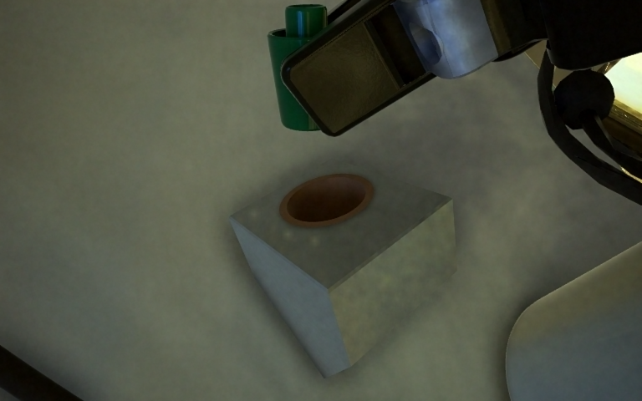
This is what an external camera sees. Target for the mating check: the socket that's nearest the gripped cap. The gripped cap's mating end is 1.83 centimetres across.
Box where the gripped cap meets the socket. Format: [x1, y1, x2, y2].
[120, 0, 440, 320]
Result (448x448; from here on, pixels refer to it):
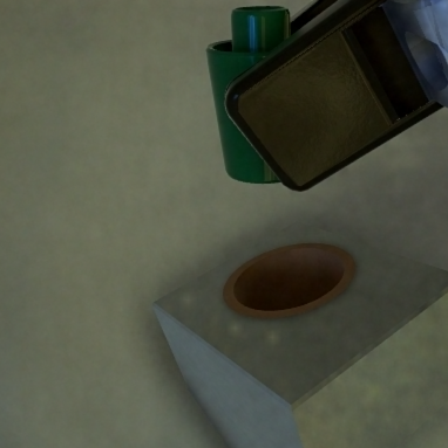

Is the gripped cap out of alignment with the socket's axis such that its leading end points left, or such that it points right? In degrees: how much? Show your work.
Leading end at [266, 169]
20 mm back along its center line: [262, 57]
If it were straight, that would be at [238, 61]
The difference has a component of 24.1 px right
At about 5.81 px/mm, that's 24.1 / 5.81 = 4.1 mm
Its back end leans asin(4.1 / 20) = 12° that way, so its leading end points left
Answer: Left, 12 deg

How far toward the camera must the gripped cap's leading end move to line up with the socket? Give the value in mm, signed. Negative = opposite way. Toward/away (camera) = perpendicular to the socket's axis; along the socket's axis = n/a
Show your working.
Leading end at [266, 169], socket at [288, 277]
Gap along the axis ≈ 21.7 mm
Pushed straight in, it lands at [291, 265]
Its miss has a component of 10.5 px away from the camera
Scale that way ≈ 2.37 px/mm
Offset = 10.5 / 2.37 = 4.4 mm
Answer: 4.4
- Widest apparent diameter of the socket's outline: 114 px
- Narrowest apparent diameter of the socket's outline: 57 px
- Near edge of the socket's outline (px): [295, 307]
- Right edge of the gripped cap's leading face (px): [307, 167]
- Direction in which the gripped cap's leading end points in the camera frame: [0.02, 0.86, 0.51]
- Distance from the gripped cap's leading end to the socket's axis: 4.6 mm
